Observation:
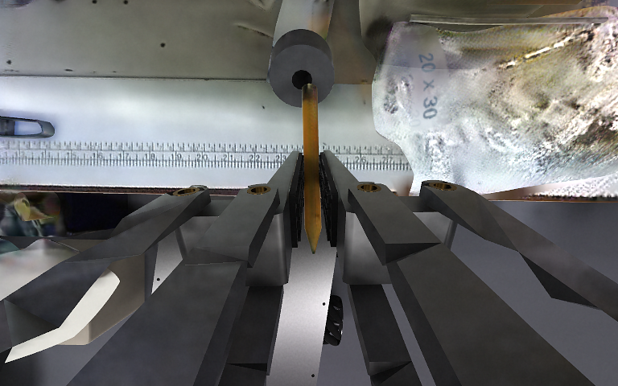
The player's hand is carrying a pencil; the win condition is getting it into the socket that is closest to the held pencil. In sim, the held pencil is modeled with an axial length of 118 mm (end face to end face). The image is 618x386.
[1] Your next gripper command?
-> Tilt the pencil's tail end 16 deg towards the camera, pivoting on its leading end. Shift the pencil 5 mm left. Then push it straight in.

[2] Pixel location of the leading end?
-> [309, 87]

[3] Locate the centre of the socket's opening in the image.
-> [302, 80]

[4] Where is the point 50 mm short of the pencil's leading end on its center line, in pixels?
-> [311, 150]

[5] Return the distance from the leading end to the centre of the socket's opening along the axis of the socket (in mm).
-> 9 mm

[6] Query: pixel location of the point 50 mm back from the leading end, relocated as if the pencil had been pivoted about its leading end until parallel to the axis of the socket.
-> [311, 137]

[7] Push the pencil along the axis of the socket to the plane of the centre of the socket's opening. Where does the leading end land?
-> [309, 80]
